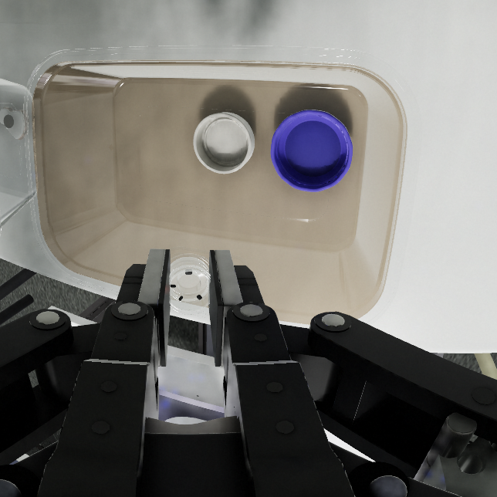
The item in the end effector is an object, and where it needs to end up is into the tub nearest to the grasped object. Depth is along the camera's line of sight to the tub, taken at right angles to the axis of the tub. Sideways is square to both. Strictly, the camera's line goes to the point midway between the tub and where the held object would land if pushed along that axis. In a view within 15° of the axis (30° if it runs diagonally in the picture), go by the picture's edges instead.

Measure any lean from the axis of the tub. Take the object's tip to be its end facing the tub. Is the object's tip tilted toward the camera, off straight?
No.
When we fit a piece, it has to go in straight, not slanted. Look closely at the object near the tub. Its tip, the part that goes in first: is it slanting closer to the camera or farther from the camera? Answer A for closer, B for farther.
B
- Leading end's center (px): (188, 276)
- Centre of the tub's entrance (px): (184, 193)
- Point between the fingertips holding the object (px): (189, 276)
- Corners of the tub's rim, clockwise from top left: (30, 62), (412, 67), (374, 333), (45, 263)
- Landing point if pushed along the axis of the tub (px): (209, 250)
